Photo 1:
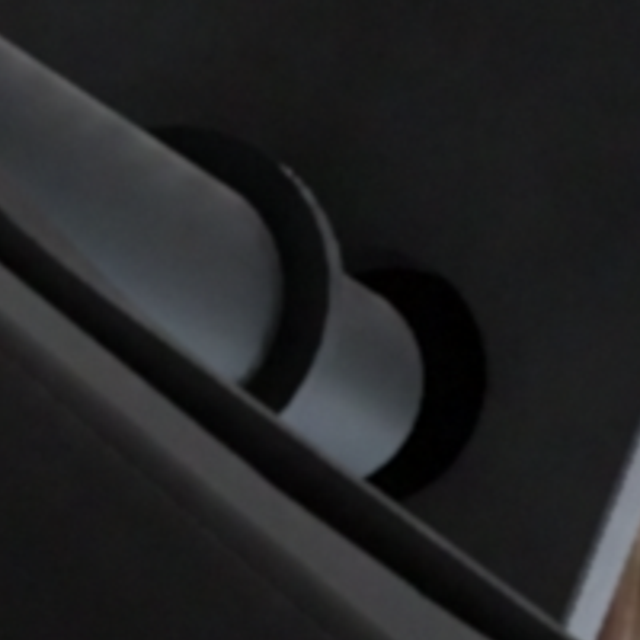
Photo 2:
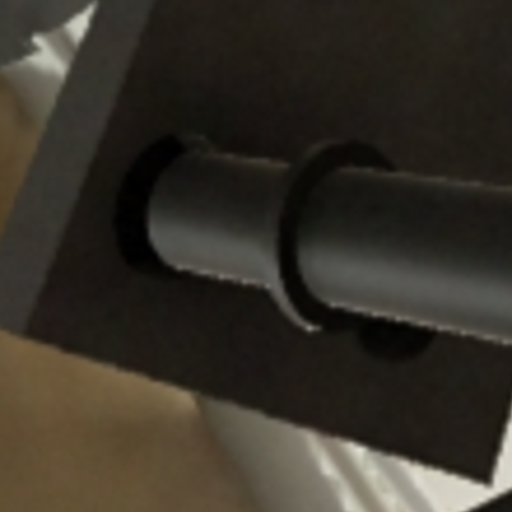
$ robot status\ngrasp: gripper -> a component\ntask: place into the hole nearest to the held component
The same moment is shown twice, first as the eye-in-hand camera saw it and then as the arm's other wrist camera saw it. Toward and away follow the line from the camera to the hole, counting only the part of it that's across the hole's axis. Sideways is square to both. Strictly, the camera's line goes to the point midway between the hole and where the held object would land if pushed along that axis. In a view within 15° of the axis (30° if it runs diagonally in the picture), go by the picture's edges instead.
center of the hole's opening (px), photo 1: (355, 376)
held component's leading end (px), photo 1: (322, 384)
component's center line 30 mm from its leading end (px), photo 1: (157, 297)
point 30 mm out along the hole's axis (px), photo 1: (237, 316)
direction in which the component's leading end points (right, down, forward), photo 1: [0.29, 0.16, 0.94]
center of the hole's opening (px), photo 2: (175, 207)
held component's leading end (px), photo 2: (192, 209)
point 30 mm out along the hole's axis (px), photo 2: (314, 255)
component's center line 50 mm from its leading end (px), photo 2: (470, 256)
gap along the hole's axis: 5.8 mm
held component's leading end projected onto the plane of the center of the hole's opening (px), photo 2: (167, 200)
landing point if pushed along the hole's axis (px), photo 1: (343, 394)
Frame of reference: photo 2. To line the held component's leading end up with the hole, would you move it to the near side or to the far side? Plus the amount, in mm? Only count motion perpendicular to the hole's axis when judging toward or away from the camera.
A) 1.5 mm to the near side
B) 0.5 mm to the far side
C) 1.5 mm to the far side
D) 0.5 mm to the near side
C
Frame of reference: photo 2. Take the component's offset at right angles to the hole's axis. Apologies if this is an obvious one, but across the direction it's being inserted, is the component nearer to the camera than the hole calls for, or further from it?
nearer
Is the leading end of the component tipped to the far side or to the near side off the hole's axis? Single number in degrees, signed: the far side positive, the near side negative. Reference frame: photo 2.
-1
